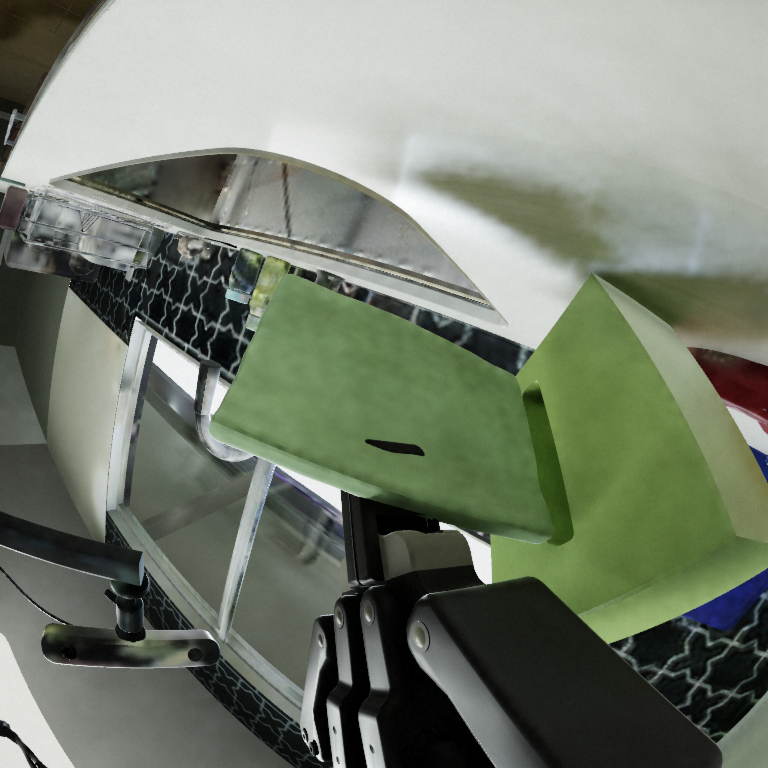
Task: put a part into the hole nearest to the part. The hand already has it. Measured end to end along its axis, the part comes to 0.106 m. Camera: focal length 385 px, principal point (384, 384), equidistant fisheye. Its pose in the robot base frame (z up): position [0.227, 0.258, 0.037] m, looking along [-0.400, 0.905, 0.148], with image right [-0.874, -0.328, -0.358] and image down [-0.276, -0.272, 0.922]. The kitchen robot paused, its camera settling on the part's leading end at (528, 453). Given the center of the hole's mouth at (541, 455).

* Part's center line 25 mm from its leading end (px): (476, 432)
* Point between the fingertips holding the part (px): (380, 451)
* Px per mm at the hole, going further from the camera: 1.4
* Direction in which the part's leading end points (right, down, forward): [0.89, 0.37, 0.26]
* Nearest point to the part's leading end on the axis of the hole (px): (528, 451)
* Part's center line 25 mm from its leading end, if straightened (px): (471, 433)
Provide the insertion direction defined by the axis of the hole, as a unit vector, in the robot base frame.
[-0.97, -0.26, 0.00]
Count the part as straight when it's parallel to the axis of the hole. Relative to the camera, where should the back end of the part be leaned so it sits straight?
Away from the camera
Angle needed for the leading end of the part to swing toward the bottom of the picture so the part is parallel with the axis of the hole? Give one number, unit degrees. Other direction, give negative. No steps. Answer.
-2
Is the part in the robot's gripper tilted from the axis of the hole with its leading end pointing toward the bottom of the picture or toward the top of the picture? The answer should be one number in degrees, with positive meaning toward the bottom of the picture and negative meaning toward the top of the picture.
2
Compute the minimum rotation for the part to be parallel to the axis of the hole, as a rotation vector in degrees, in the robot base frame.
[1, -3, 6]
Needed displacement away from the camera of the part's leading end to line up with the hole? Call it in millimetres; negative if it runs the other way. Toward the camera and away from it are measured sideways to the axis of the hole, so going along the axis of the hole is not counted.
1
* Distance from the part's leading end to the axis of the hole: 1 mm
